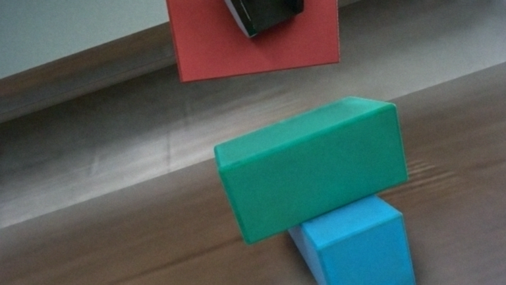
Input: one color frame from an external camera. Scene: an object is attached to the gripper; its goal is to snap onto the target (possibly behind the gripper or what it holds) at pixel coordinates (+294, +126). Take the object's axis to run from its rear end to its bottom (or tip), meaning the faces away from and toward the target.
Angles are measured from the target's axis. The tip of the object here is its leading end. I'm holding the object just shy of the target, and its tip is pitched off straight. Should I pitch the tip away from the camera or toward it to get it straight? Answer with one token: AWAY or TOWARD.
AWAY
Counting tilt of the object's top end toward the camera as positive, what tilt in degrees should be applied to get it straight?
3.3°
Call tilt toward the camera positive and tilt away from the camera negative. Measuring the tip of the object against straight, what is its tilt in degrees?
+3.3°
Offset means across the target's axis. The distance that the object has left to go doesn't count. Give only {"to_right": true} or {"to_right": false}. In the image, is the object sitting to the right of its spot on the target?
{"to_right": false}
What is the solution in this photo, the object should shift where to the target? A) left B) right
B
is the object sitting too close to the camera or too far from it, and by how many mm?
too far from the camera, 25 mm
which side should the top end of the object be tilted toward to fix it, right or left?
left
